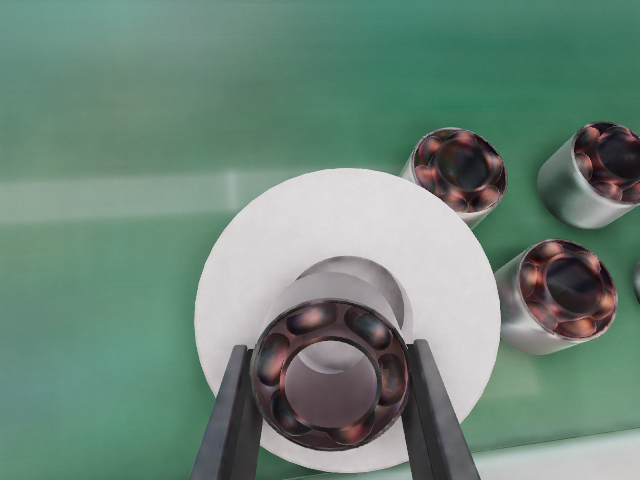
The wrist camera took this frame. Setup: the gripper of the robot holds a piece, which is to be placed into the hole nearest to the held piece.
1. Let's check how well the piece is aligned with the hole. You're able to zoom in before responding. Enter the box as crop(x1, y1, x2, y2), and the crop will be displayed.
crop(220, 220, 480, 480)
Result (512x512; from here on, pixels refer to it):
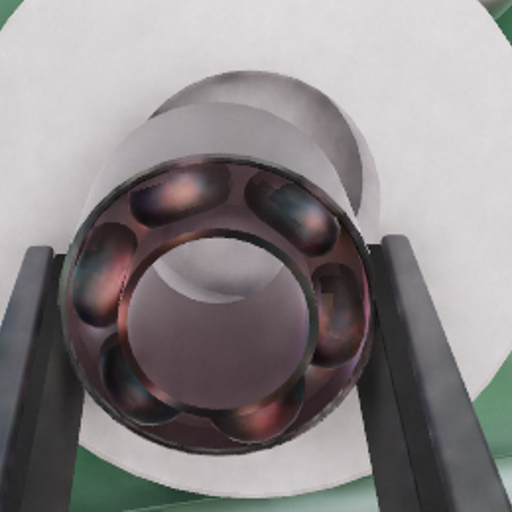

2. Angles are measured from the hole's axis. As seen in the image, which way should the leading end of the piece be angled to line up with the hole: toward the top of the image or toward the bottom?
bottom

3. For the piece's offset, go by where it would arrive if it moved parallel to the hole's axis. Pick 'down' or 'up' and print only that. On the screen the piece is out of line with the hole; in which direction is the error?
down

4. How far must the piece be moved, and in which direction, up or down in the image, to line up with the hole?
4.1 mm up

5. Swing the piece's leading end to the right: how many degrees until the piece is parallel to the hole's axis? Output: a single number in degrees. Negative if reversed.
0
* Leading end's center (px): (217, 230)
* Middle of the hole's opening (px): (249, 200)
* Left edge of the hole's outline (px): (119, 200)
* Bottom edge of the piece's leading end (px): (217, 355)
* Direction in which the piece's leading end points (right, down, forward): [0.02, -0.16, 0.99]

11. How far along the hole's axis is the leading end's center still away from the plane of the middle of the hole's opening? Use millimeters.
Unclear when looking along the axis: about 0 to 19 mm. A look from the side would help.
